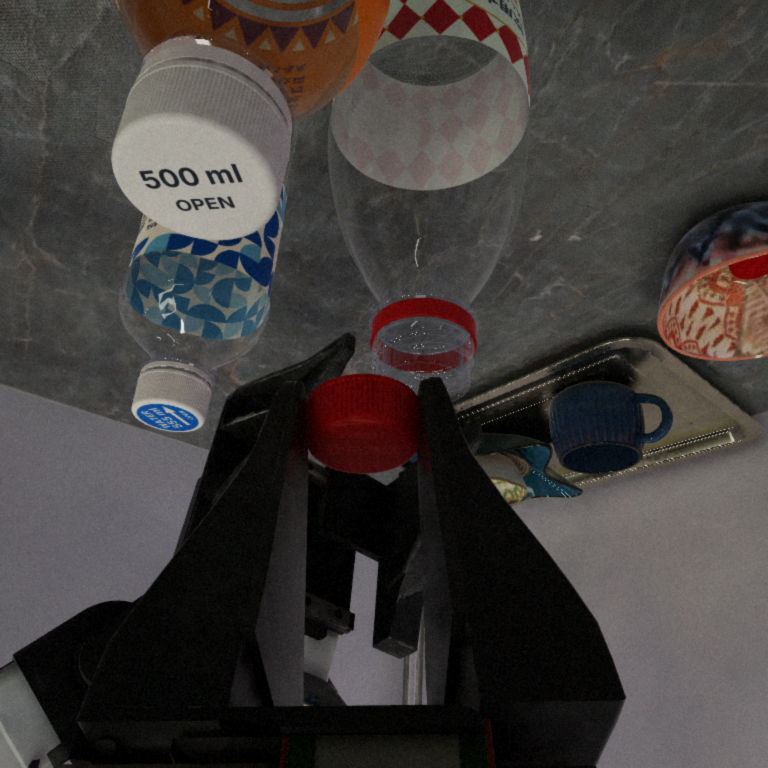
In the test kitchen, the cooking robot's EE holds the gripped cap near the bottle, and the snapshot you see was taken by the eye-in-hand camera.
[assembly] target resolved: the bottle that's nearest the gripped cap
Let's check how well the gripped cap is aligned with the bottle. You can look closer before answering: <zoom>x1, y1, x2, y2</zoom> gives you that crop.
<zoom>220, 250, 570, 600</zoom>
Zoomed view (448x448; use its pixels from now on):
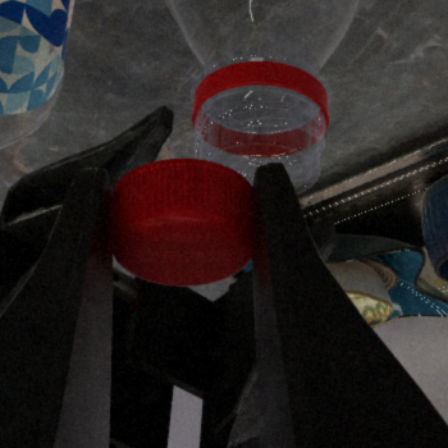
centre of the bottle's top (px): x=258, y=172
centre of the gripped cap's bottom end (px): x=183, y=200
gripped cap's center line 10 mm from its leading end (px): x=183, y=244
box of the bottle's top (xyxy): [199, 141, 318, 200]
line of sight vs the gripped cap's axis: 56°
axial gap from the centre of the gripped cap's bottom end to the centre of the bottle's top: 5.6 mm
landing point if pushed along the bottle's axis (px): x=185, y=176
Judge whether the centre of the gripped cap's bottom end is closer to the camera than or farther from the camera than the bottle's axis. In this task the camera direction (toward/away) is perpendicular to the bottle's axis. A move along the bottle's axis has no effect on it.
farther
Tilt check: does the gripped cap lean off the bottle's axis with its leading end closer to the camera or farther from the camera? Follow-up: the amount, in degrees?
farther, 6°
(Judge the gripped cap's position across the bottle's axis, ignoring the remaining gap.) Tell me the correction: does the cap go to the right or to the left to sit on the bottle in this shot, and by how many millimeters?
To the right, 14.6 millimeters
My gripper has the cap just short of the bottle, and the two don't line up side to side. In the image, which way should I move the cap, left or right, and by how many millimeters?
Right, 14.6 mm
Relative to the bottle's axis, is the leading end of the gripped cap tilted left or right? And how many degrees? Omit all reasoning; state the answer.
left, 3°
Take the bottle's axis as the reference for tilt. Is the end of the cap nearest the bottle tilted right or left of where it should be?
left
